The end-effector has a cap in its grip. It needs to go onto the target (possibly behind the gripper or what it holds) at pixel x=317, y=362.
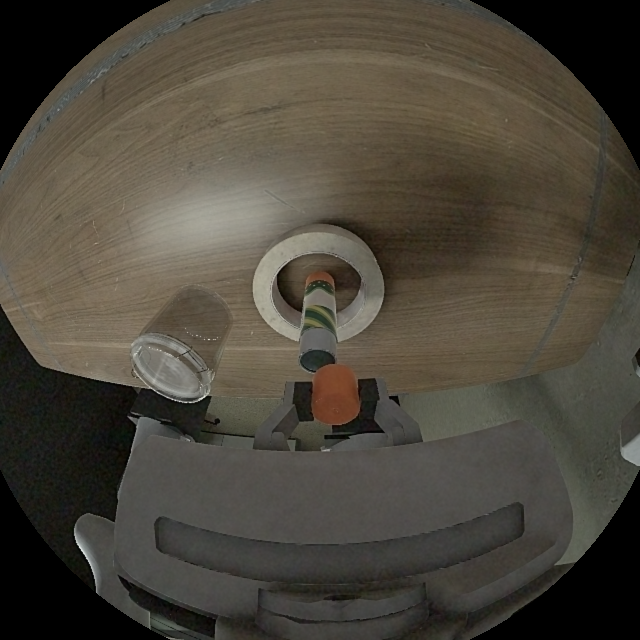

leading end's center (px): [334, 381]
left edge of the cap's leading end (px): [312, 381]
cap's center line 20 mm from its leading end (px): [335, 405]
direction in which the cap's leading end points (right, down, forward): [0.02, -0.45, 0.89]
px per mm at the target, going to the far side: 1.1
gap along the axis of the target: 11.2 mm
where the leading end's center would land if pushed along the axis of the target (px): [333, 367]
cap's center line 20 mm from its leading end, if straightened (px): [335, 409]

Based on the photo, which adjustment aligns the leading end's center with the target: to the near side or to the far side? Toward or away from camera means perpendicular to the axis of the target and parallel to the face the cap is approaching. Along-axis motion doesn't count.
near side

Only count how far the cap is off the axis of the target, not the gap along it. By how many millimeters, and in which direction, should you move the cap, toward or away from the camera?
4.8 mm toward the camera

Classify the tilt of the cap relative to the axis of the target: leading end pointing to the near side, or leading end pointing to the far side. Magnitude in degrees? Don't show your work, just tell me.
far side, 11°

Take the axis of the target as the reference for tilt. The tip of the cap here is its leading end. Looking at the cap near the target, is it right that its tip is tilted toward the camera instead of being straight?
No

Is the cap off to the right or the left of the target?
It's off to the right.
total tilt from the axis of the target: 11°
